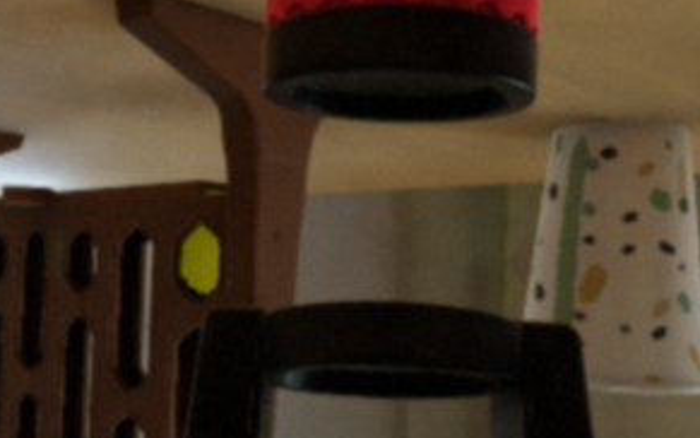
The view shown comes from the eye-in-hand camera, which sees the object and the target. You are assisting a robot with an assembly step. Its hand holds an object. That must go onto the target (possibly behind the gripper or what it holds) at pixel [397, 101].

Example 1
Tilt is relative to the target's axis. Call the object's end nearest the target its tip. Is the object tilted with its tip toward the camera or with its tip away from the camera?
It's tilted 13.8° with its tip away from the camera.

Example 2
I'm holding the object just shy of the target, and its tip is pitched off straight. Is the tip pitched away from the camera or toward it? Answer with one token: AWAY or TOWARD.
AWAY
